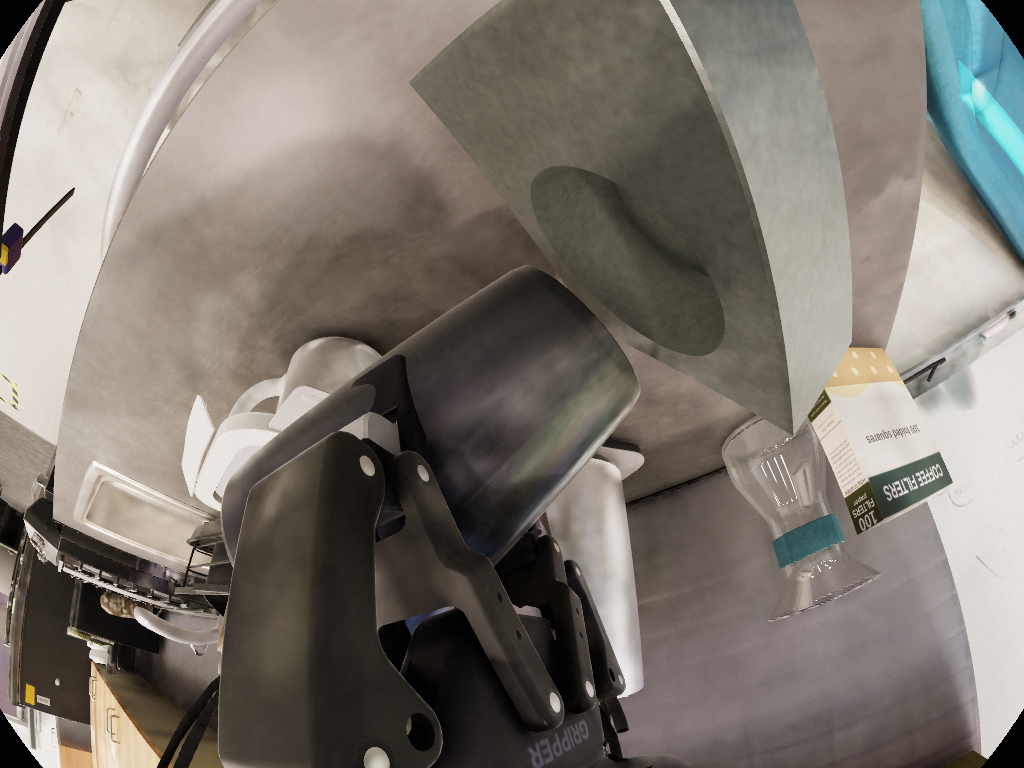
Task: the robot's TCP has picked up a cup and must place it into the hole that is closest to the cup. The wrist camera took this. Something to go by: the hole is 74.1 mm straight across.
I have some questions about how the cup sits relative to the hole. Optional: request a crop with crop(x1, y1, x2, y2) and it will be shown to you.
crop(300, 110, 760, 570)
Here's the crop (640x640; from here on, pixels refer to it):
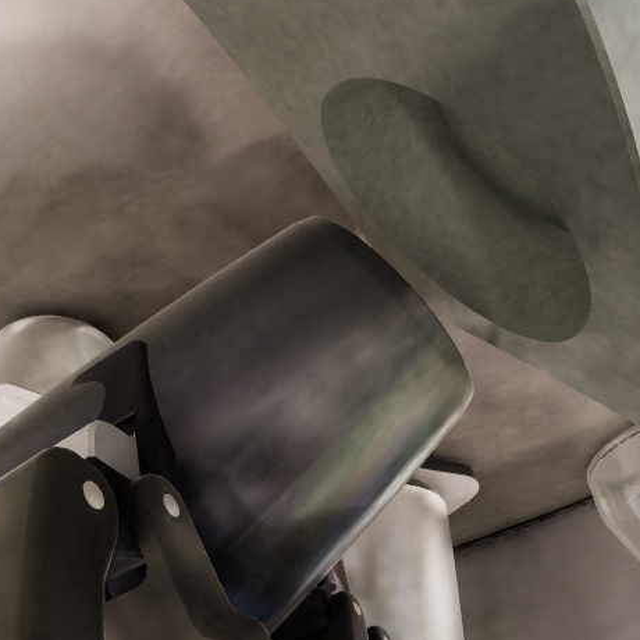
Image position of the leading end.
[388, 309]
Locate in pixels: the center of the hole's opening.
[446, 220]
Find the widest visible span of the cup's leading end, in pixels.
245
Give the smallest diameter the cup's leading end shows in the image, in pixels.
56
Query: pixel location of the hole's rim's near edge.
[506, 150]
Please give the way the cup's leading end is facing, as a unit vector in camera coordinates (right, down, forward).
[0.74, -0.67, 0.02]
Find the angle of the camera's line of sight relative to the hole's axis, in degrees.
66
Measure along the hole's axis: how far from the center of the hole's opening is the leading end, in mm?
18.0 mm
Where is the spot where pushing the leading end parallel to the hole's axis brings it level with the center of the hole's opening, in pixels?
[435, 259]
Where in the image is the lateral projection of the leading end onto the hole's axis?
[391, 277]
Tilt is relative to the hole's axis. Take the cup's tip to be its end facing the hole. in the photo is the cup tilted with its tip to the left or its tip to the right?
right
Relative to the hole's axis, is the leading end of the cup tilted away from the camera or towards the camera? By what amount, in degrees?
1° towards
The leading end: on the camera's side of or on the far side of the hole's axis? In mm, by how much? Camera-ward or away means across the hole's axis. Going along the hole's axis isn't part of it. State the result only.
22.4 mm to the far side
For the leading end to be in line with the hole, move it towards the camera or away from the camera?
towards
